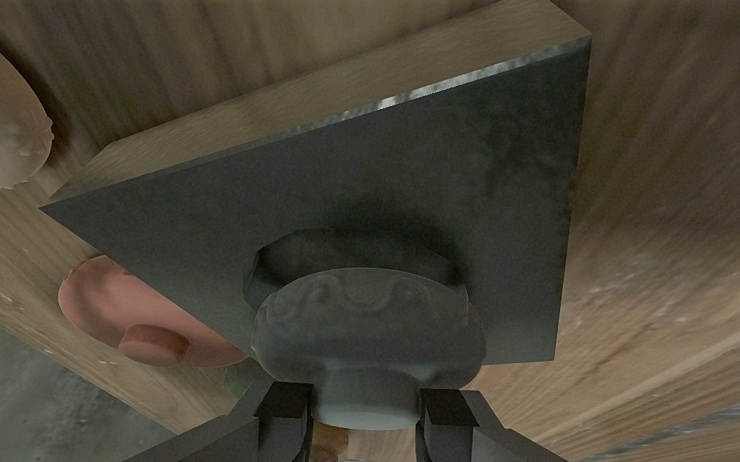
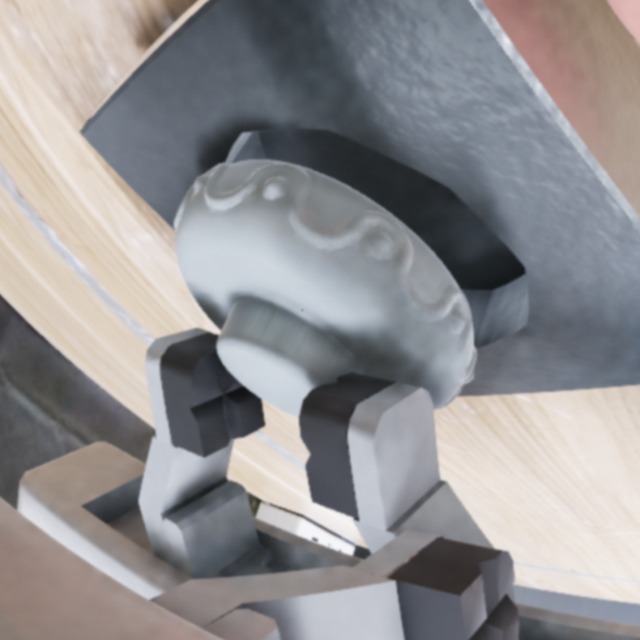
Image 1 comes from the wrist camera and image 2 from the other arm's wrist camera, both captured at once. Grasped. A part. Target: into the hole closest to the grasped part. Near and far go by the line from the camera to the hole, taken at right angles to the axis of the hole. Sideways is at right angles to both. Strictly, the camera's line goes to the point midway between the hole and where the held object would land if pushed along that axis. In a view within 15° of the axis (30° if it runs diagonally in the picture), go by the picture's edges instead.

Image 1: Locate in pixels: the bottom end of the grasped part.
(370, 316)
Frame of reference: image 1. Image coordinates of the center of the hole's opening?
(354, 303)
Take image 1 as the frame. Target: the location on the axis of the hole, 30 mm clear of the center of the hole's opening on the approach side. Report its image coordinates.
(341, 417)
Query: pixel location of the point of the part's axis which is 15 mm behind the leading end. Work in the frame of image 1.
(367, 370)
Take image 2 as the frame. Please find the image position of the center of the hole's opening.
(366, 257)
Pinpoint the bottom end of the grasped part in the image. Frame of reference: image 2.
(338, 266)
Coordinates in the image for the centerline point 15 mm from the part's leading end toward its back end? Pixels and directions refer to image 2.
(304, 331)
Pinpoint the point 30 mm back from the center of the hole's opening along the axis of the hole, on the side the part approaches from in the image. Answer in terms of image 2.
(308, 401)
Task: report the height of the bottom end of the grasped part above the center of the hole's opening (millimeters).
3.2 mm
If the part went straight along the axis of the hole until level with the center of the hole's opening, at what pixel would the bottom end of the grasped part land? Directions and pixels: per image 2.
(344, 252)
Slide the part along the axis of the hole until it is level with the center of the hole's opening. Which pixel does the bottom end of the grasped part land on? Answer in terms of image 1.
(370, 306)
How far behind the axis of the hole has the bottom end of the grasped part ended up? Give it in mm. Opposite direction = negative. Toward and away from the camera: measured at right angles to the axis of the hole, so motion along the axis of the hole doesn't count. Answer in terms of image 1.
0.5
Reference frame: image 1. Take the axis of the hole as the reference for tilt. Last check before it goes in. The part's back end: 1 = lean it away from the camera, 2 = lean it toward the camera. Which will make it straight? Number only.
2
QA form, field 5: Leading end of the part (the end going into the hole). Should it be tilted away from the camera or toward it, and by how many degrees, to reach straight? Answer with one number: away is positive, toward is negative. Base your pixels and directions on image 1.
4°
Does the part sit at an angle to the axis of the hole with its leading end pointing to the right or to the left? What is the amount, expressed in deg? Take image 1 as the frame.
left, 1 degree
